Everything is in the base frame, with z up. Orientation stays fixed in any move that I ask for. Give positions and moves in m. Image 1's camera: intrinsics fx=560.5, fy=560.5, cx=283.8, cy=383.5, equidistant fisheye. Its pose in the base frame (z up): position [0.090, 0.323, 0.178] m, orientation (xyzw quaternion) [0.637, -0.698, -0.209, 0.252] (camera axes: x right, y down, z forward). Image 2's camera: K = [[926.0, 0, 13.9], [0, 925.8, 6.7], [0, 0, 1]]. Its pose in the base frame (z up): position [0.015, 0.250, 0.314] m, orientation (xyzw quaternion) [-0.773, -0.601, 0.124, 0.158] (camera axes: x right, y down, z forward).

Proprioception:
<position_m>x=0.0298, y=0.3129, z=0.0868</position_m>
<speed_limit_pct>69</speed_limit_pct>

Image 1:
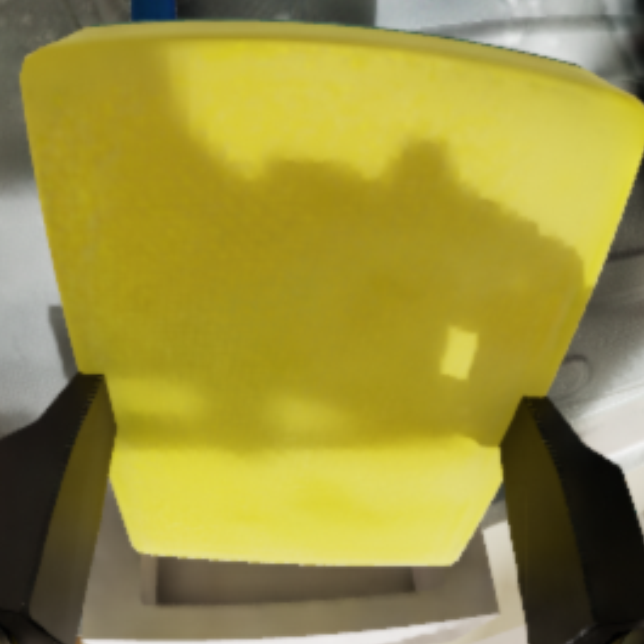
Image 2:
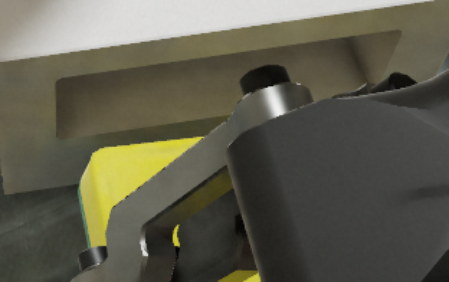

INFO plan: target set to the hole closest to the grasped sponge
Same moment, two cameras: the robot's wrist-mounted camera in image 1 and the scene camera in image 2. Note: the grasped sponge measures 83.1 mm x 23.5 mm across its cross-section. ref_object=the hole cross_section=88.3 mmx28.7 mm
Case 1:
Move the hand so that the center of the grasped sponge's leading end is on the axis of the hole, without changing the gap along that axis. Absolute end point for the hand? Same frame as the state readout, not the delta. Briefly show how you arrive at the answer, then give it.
Now at x=0.0298, y=0.3129, z=0.0868
Move by x=-0.0006, y=-0.0003, z=0.0019
x: 0.0298 - 0.0006 = 0.0292
y: 0.3129 - 0.0003 = 0.3126
z: 0.0868 + 0.0019 = 0.0887
So: x=0.0292, y=0.3126, z=0.0887
